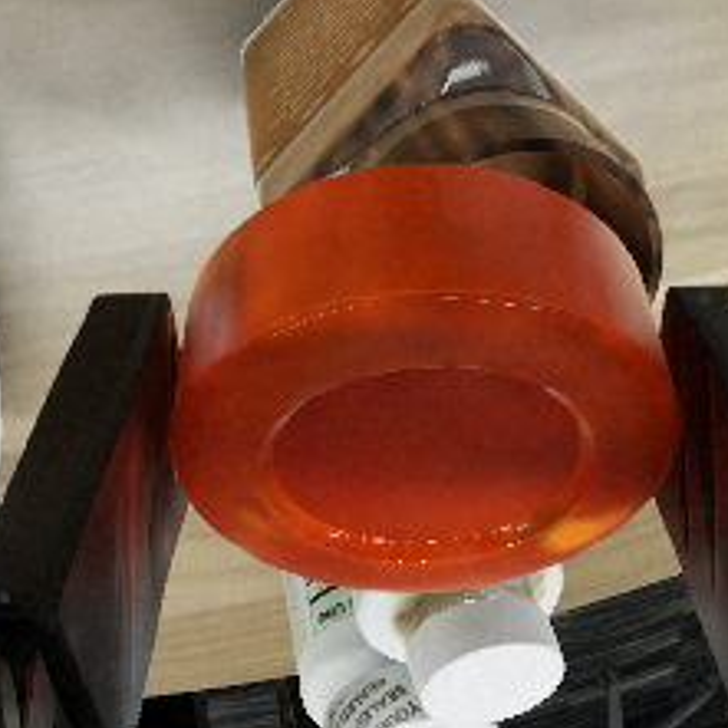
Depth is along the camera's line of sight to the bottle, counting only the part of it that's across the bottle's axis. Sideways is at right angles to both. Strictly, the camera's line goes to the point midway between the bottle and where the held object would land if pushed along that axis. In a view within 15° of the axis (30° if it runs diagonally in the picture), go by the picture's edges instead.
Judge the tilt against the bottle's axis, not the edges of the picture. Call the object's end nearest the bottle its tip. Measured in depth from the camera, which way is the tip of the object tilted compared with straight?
Toward the camera
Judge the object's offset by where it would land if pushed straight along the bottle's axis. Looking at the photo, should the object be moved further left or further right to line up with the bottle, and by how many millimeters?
Further right, 11.8 mm
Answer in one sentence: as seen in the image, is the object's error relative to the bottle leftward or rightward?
Its error is leftward.
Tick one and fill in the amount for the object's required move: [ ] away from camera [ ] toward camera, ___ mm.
Away from camera, 9.2 mm
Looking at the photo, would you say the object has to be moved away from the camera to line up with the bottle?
Yes
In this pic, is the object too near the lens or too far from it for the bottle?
Too near
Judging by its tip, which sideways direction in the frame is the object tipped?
Right
